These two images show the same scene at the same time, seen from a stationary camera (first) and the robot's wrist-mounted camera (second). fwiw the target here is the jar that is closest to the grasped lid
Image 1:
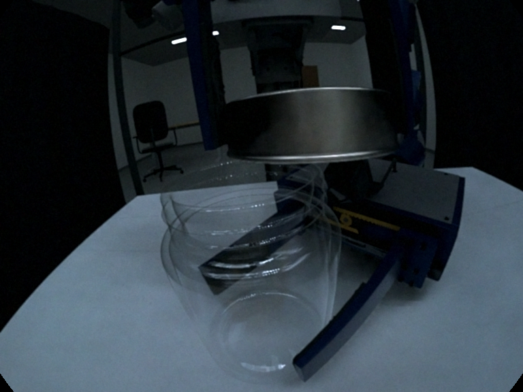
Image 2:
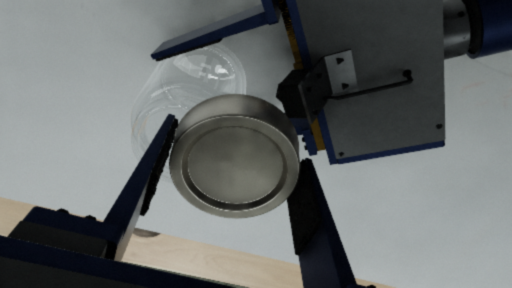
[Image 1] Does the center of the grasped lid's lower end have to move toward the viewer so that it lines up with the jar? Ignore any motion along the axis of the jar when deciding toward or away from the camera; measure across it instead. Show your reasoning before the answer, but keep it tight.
Image 1: leading end at [312, 144], jar at [240, 173]
Image 2: leading end at [236, 150], jar at [181, 149]
Let g be the gap along the axis, d the offset away from image 1's camera, and s the offset to the right in image 1
s ≈ 29.8 mm
In image 1 it looks 8.6 mm out along the axis: 0.96 g + 0.26 d - 0.05 s = 8.6
In image 2 it looks -7.8 mm out along the axis: 0.6 g - 0.8 d + 0.05 s = -7.8
Solving: g = 6.1 mm, d = 16.2 mm
Answer: yes
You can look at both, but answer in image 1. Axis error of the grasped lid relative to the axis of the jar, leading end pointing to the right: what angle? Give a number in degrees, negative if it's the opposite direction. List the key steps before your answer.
Leading end at [312, 144]
20 mm back along its center line: [308, 98]
If it were straight, that would be at [309, 98]
The difference has a component of 0.8 px to the left
At about 2.35 px/mm, that's 0.8 / 2.35 = 0.3 mm
Its back end leans asin(0.3 / 20) = 1° that way, so its leading end points to the right
Answer: +1
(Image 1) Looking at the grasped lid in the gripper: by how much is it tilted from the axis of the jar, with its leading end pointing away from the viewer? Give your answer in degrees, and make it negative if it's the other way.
-1
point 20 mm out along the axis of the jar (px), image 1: [233, 120]
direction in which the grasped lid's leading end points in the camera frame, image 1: [0.12, 0.93, 0.35]
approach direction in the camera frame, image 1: [0.10, 0.92, 0.37]
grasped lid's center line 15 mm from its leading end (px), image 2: [235, 166]
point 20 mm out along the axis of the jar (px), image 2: [175, 169]
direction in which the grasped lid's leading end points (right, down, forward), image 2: [-0.01, -0.54, 0.84]
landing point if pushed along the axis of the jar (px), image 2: [236, 145]
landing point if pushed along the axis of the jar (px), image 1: [313, 158]
